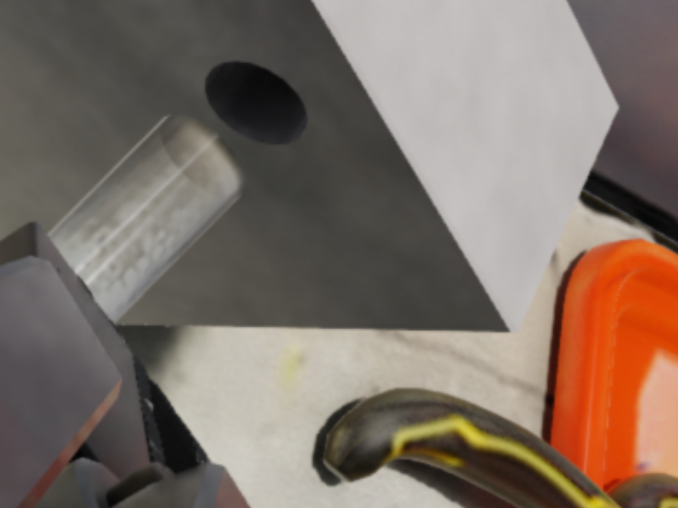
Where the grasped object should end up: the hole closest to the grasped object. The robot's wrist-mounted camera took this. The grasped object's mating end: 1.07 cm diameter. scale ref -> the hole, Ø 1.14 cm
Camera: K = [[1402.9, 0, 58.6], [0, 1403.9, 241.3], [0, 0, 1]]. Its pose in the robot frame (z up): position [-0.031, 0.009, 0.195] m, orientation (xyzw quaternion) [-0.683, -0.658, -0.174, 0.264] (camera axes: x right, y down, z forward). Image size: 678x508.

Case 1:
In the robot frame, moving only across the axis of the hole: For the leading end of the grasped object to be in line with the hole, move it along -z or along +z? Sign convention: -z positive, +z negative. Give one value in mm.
-0.4
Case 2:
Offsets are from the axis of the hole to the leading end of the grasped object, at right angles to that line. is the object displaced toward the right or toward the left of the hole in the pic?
toward the left
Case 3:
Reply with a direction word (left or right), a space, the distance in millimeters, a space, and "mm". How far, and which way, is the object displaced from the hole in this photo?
left 1.6 mm
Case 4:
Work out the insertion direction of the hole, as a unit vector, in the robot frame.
[-0.73, 0.68, 0.00]
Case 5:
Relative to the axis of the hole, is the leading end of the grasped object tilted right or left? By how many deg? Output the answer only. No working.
Right, 11°
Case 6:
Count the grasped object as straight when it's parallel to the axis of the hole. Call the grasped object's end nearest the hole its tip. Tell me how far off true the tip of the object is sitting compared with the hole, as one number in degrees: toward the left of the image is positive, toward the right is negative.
-11°
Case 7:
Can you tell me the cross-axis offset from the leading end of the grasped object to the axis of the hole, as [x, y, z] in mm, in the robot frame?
[1.1, 1.2, 0.4]
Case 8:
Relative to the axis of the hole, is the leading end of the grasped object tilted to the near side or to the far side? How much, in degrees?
Near side, 6°
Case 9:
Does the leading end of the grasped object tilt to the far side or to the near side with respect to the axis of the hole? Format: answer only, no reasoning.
Near side
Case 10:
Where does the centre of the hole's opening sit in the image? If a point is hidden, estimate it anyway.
[255, 103]
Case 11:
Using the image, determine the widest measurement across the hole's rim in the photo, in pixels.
111 px
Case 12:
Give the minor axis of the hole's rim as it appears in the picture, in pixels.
69 px
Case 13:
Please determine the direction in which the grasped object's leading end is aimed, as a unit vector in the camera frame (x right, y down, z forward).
[0.66, -0.65, 0.38]
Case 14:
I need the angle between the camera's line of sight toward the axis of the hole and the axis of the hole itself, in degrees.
52°
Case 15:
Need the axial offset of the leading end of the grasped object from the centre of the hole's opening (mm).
9.4 mm
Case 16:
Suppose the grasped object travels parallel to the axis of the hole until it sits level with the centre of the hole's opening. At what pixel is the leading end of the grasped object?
[243, 93]
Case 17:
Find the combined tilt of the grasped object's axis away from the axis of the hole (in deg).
12°
